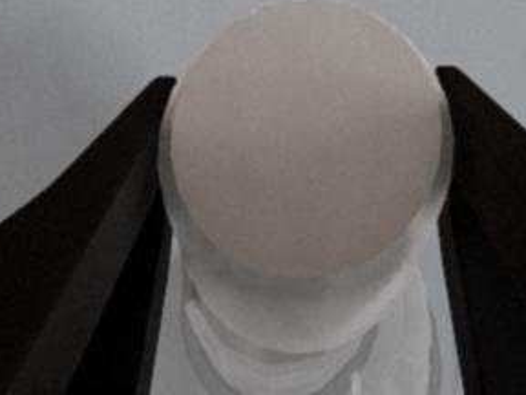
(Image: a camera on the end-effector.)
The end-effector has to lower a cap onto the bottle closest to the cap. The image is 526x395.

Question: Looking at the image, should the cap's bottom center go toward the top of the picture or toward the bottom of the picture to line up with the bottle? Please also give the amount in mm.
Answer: 4 mm down

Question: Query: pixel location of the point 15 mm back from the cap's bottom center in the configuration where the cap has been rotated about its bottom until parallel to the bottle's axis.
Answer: [306, 168]

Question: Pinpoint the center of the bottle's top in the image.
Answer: [281, 256]

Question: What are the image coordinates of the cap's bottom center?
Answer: [303, 204]

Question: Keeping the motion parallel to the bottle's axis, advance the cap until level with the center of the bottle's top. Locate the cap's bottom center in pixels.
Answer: [301, 232]

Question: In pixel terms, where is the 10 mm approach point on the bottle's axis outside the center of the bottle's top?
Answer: [282, 238]

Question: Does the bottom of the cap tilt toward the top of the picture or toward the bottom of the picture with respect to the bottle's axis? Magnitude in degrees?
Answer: 0°

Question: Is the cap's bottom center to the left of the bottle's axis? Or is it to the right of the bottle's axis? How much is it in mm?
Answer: 3 mm right

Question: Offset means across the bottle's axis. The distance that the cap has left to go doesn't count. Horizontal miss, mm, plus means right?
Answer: 3 mm
